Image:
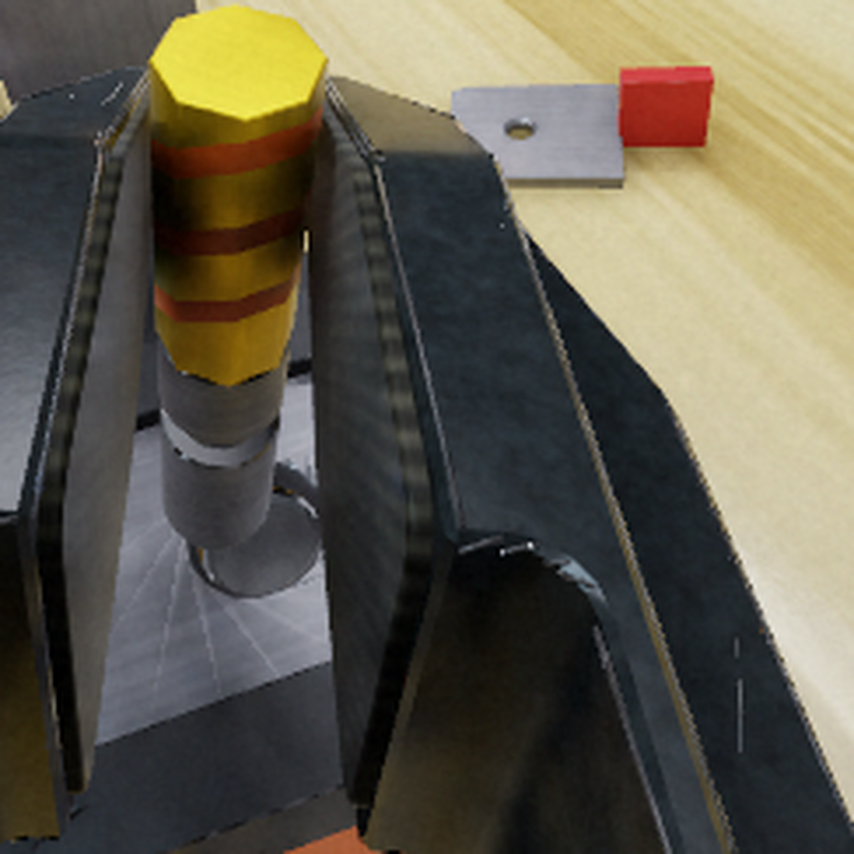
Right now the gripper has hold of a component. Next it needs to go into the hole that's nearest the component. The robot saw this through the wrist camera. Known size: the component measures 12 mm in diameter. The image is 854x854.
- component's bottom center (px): [215, 507]
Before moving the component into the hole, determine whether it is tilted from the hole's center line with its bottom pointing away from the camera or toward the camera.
away
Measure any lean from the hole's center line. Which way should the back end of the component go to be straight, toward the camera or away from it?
Away from the camera, by 8°.
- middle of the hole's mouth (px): [254, 526]
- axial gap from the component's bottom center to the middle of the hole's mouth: 8.2 mm
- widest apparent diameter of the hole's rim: 139 px
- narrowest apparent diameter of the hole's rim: 124 px
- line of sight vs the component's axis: 26°
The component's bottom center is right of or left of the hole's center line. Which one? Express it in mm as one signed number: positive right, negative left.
-3.5
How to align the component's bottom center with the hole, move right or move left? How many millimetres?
right, 3.5 mm
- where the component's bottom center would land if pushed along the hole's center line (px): [229, 543]
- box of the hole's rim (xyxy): [188, 464, 322, 593]
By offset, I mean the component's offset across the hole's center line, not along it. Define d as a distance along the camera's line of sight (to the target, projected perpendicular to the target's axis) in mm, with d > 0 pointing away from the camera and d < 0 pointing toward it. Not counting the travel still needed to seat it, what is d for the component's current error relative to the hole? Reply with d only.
-0.8
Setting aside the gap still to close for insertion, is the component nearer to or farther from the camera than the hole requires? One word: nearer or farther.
nearer
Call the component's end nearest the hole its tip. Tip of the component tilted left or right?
Left
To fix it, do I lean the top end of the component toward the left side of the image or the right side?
Left side
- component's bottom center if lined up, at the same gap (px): [241, 489]
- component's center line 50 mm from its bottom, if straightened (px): [89, 193]
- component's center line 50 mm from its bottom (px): [231, 213]
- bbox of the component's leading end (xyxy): [166, 462, 264, 555]
